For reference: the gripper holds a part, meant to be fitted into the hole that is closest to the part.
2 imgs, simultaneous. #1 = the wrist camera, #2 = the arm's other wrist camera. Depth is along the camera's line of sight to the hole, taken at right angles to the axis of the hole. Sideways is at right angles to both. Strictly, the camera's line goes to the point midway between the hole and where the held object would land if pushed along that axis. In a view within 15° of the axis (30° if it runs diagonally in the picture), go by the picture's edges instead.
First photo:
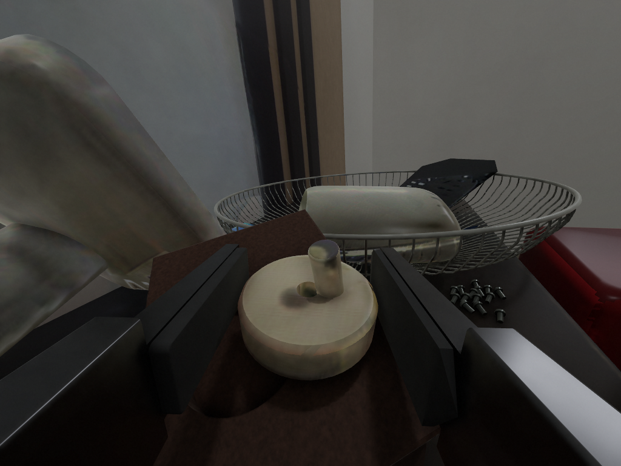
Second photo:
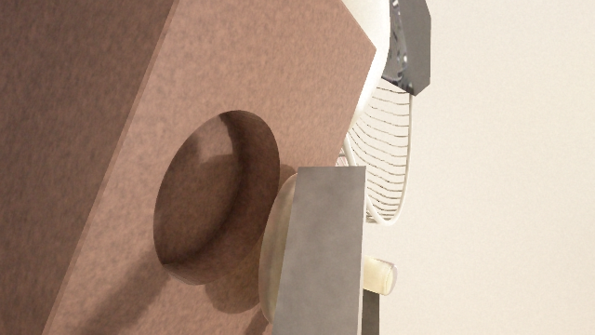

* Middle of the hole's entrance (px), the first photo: (240, 340)
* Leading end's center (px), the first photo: (307, 318)
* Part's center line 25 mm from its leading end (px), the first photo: (308, 252)
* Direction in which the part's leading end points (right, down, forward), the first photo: [-0.01, 0.89, 0.45]
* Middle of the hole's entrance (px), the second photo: (225, 199)
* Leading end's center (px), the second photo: (288, 246)
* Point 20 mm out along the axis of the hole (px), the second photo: (295, 227)
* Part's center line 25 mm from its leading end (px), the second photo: (382, 264)
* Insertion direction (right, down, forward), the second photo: [-0.82, -0.26, 0.51]
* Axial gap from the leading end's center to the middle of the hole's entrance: 7.3 mm
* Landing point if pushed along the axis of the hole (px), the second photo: (266, 237)
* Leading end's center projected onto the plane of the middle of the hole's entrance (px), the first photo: (310, 329)
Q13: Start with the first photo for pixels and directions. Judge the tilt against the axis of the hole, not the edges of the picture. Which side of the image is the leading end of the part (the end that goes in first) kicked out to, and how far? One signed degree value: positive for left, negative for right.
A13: 12°
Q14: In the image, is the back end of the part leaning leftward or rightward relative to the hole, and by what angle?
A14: Rightward, 12°
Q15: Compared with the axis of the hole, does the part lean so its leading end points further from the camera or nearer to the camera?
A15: Nearer
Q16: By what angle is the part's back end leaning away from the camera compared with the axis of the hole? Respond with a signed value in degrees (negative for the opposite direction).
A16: +10
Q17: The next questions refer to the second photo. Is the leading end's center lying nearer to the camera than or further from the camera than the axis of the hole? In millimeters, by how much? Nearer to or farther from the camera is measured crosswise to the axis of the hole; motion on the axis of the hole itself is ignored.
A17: Further, 23.6 mm
